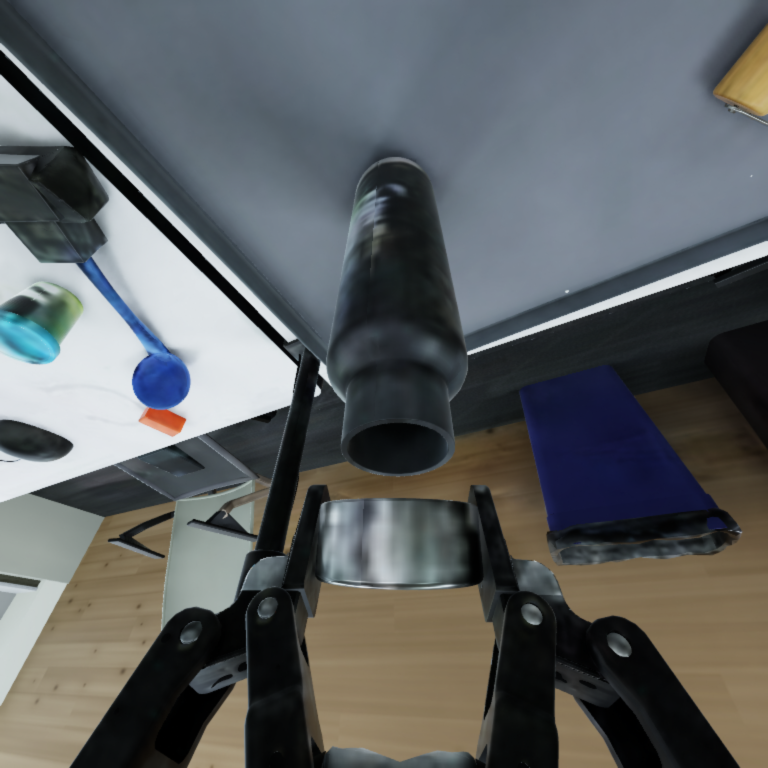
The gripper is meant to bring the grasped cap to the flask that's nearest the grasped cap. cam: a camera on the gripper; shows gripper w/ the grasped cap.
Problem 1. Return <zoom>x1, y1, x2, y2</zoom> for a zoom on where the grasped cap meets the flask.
<zoom>280, 360, 570, 650</zoom>
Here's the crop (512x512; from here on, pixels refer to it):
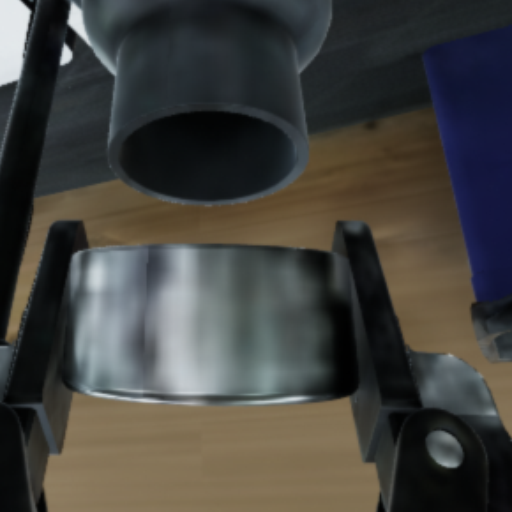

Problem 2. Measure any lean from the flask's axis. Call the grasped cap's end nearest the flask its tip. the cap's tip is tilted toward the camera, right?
yes

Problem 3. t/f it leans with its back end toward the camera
false

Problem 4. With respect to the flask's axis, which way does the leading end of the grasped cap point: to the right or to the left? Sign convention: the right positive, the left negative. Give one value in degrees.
1

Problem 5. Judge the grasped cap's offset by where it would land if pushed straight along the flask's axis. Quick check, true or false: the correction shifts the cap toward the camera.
False

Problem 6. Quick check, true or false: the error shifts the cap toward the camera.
True
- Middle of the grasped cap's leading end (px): (208, 257)
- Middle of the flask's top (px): (207, 161)
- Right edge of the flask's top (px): (310, 160)
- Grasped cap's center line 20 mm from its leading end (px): (209, 366)
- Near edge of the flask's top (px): (206, 102)
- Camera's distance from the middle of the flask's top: 14.6 cm
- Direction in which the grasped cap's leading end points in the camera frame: [0.01, -0.91, 0.41]
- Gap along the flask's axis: 24.5 mm
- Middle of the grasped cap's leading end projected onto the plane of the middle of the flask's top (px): (207, 153)
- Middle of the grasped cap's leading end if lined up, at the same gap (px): (209, 263)
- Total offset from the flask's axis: 3.5 mm
